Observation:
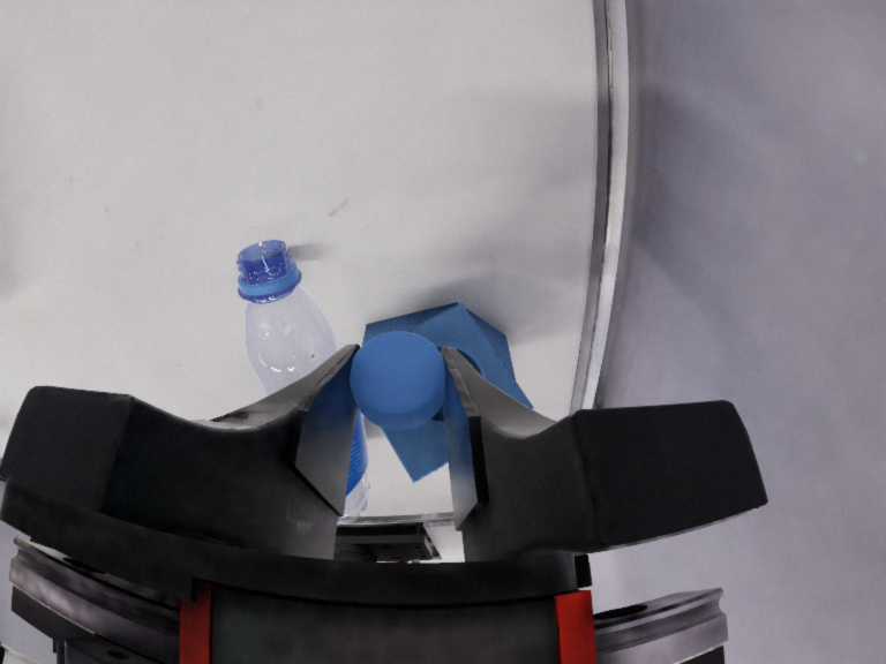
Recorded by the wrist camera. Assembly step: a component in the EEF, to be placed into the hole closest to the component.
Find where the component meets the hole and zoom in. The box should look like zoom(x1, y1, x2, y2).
zoom(270, 250, 560, 540)
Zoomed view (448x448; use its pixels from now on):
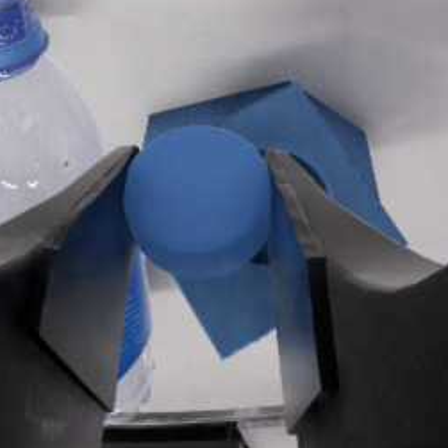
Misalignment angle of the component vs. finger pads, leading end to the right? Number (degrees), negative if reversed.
2
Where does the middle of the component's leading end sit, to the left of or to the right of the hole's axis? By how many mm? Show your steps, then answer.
Leading end at x=201, y=212, hole at x=269, y=201
Gap along the axis ≈ 33.0 mm
Pushed straight in, it lands at x=211, y=240
Its miss has a component of 56.9 px to the left
Scale that way ≈ 3.57 px/mm
Offset = 56.9 / 3.57 = 15.9 mm
So: Left, 15.9 mm
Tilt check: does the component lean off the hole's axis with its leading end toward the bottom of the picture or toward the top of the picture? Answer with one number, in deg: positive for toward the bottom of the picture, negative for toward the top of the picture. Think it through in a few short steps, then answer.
Leading end at x=201, y=212
10 mm back along its center line: x=196, y=191
If it were straight, that would be at x=196, y=201
The difference has a component of 10.5 px toward the top of the picture
At about 4.57 px/mm, that's 10.5 / 4.57 = 2.3 mm
Its rear end leans asin(2.3 / 10) = 13° that way, so its leading end points toward the bottom of the picture
So: 13
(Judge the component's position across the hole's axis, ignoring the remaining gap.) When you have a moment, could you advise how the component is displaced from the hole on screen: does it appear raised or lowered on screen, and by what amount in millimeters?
Lowered, 11.3 mm
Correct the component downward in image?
No
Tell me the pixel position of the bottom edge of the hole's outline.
x=269, y=264
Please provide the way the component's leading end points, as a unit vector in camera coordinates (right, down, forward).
[0.00, 0.57, 0.82]
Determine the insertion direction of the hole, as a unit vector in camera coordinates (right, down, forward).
[-0.02, 0.37, 0.93]
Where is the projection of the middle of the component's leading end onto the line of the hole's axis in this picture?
x=271, y=165
